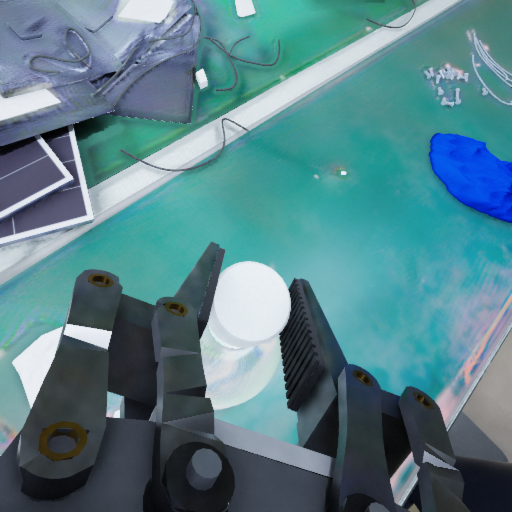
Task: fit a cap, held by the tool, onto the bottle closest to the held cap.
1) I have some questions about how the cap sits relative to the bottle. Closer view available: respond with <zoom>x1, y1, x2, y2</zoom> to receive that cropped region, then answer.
<zoom>180, 260, 330, 410</zoom>
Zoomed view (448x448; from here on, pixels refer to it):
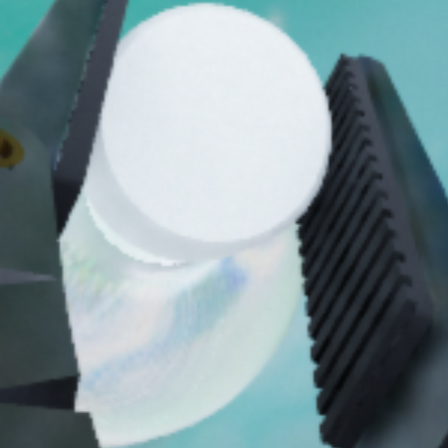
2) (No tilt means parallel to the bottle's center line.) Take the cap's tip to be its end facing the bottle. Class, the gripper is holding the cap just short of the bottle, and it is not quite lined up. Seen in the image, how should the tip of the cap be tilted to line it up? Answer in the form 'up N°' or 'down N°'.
down 7°
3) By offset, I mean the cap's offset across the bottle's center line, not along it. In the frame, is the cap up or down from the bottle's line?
It's down from the line in the frame.
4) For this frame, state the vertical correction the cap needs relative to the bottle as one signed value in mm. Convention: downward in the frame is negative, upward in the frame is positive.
+3 mm
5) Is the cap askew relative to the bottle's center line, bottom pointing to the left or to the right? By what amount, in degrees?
Left, 6°
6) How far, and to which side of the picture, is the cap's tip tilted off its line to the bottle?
6° to the left
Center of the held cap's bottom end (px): (188, 141)
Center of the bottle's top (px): (166, 182)
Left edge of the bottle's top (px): (84, 179)
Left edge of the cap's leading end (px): (71, 133)
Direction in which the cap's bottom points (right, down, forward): [-0.26, 0.29, 0.92]
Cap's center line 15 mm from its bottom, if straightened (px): (202, 110)
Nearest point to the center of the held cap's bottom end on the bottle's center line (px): (191, 121)
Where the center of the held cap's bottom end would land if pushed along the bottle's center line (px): (163, 199)
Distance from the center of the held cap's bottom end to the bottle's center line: 0.003 m
